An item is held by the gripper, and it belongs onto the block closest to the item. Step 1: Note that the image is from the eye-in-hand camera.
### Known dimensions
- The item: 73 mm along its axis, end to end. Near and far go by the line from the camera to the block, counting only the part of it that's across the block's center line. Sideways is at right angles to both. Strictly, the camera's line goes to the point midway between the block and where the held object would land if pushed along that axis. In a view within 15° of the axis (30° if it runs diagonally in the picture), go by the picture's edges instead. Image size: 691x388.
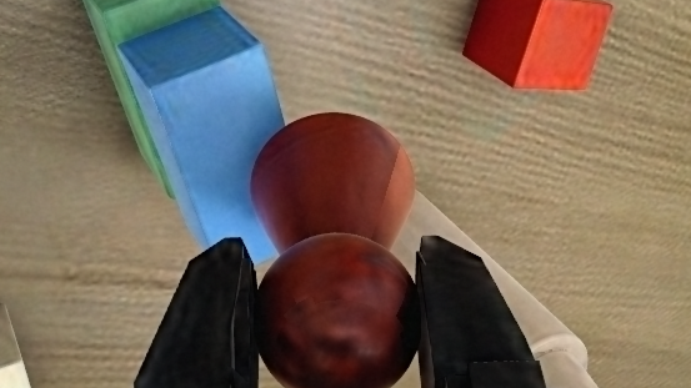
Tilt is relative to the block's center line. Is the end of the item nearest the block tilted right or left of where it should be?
right

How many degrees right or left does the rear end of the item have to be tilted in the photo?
18° right.

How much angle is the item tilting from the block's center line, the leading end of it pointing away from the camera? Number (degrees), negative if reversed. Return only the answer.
+18

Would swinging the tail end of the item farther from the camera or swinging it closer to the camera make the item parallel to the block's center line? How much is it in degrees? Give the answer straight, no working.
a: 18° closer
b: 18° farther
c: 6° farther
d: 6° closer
b

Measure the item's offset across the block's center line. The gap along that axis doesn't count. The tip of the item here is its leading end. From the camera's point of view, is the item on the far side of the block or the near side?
The far side

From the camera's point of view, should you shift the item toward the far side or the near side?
The near side

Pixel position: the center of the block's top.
[240, 169]

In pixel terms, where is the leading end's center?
[332, 186]

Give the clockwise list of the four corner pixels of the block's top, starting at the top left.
[149, 88], [264, 41], [317, 237], [219, 284]

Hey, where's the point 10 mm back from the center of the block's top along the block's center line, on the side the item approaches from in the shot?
[255, 188]

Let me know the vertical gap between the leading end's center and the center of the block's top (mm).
12.5

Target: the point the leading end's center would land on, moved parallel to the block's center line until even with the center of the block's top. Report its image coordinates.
[310, 163]

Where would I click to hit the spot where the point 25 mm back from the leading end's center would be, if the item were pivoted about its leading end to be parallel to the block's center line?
[382, 238]

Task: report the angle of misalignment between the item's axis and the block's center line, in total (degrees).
25
